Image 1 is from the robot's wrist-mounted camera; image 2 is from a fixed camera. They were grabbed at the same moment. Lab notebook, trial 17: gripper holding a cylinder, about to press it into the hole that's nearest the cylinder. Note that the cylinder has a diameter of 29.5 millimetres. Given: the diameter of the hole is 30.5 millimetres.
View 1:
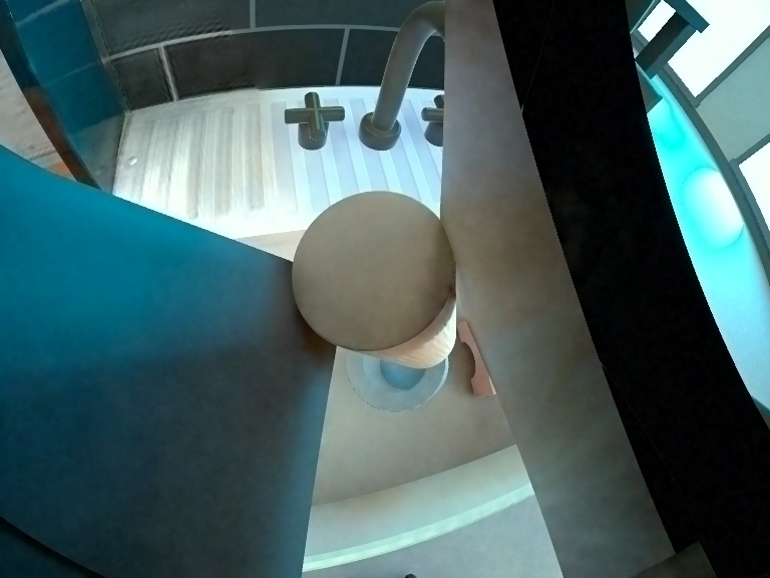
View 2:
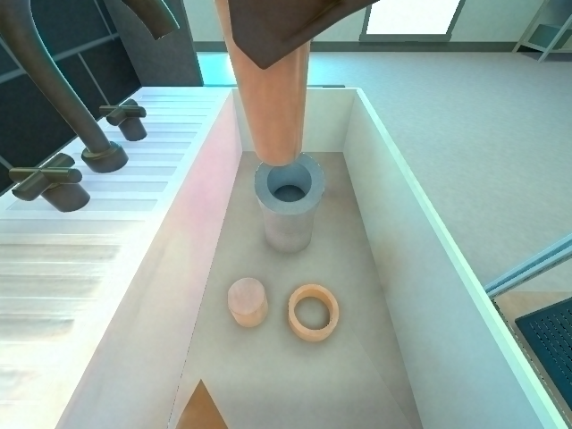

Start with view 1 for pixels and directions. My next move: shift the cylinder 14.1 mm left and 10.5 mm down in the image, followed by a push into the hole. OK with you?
Yes. It's already straight, so go ahead.
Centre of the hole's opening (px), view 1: (394, 360)
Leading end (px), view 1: (420, 333)
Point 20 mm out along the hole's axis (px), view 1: (386, 358)
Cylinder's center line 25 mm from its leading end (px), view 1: (413, 324)
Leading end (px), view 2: (278, 145)
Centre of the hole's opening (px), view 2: (289, 181)
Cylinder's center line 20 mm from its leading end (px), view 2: (276, 122)
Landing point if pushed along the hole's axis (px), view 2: (279, 160)
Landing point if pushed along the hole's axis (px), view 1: (424, 337)

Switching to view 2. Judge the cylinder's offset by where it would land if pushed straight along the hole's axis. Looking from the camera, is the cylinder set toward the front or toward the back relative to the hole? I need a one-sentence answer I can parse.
It is set toward the back.

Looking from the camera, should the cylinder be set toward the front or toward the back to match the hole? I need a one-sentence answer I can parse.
It should be set toward the front.
